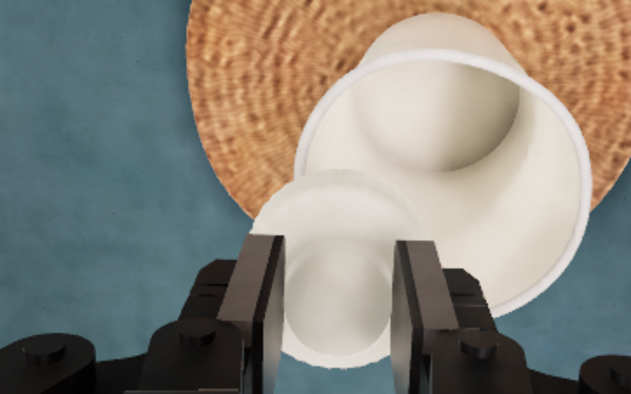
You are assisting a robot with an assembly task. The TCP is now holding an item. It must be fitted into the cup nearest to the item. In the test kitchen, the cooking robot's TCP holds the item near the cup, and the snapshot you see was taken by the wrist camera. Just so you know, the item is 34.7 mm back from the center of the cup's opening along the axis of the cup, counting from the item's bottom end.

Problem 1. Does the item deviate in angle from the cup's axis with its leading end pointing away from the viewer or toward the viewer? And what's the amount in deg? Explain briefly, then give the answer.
If it were straight, the item would be seen about 29° from end-on
It's seen about 17° from end-on
Its rear end leans 29 - 17 = 12° toward the viewer, so its leading end points away from the viewer
Final answer: away, 12°
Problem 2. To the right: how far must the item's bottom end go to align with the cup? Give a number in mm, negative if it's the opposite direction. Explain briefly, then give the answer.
Leading end at (339, 258), cup at (439, 196)
Gap along the axis ≈ 34.7 mm
Pushed straight in, it lands at (349, 191)
Its miss has a component of 89.3 px to the left
Scale that way ≈ 4.1 px/mm
Offset = 89.3 / 4.1 = 21.8 mm
Final answer: 21.8
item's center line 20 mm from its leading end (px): (338, 291)
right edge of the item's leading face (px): (432, 261)
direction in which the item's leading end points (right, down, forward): [0.01, -0.18, 0.98]
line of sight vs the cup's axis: 24°
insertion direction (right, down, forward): [0.08, -0.36, 0.93]
